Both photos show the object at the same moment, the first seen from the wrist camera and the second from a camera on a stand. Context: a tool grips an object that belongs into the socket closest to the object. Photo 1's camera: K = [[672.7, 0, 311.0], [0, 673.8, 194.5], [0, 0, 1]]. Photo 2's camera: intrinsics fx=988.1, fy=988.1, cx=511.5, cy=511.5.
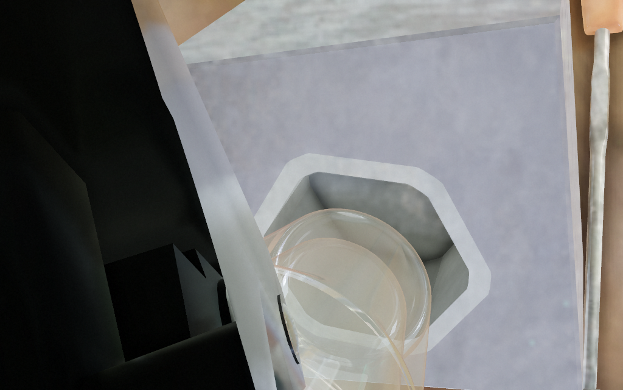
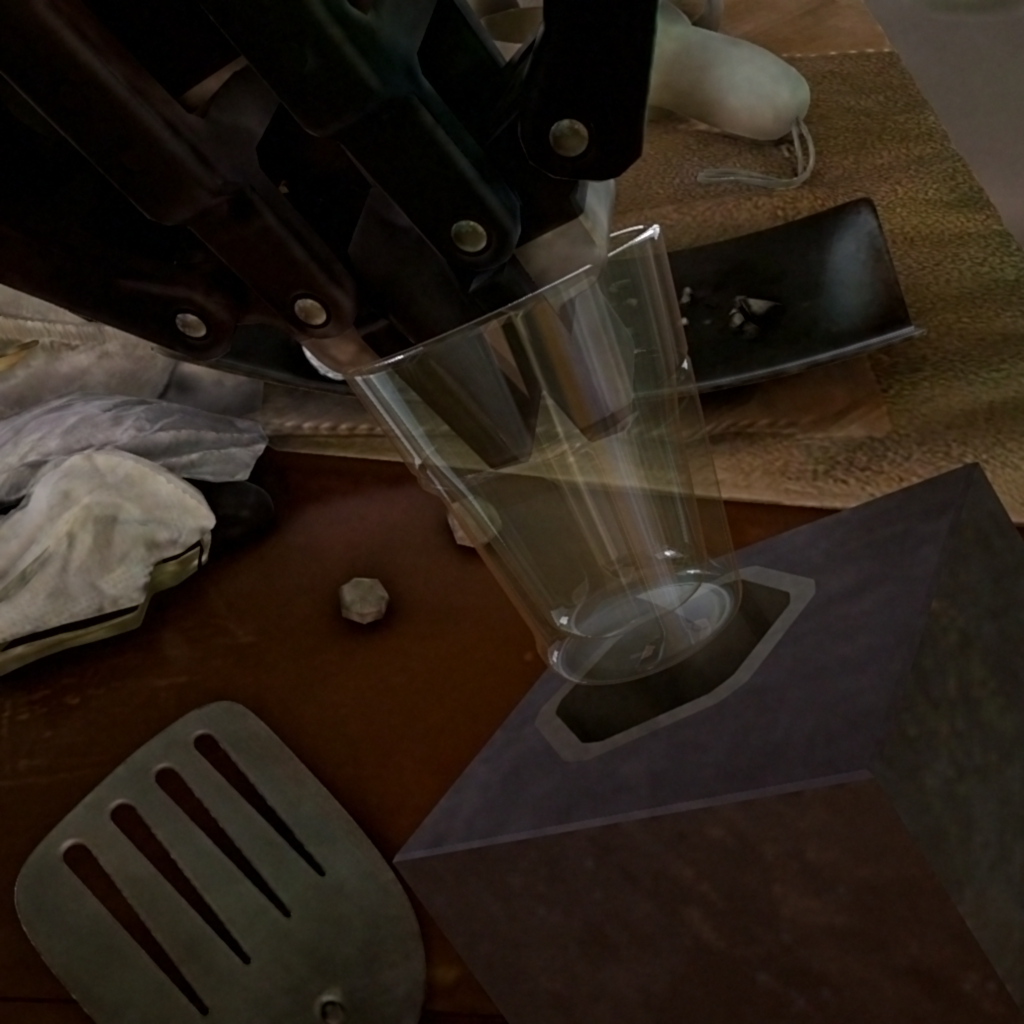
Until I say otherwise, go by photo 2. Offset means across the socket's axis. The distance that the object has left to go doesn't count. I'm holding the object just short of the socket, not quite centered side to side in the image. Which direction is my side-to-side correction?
Rightward.

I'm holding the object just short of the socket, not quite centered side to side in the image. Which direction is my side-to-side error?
Leftward.

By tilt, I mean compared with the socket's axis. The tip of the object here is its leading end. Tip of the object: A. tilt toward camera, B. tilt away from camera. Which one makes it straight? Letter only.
A

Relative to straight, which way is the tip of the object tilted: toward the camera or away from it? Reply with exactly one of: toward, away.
away

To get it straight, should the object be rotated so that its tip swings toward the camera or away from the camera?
Toward the camera

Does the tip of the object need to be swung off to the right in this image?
Yes.

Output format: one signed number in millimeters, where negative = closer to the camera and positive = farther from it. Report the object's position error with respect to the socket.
2.9
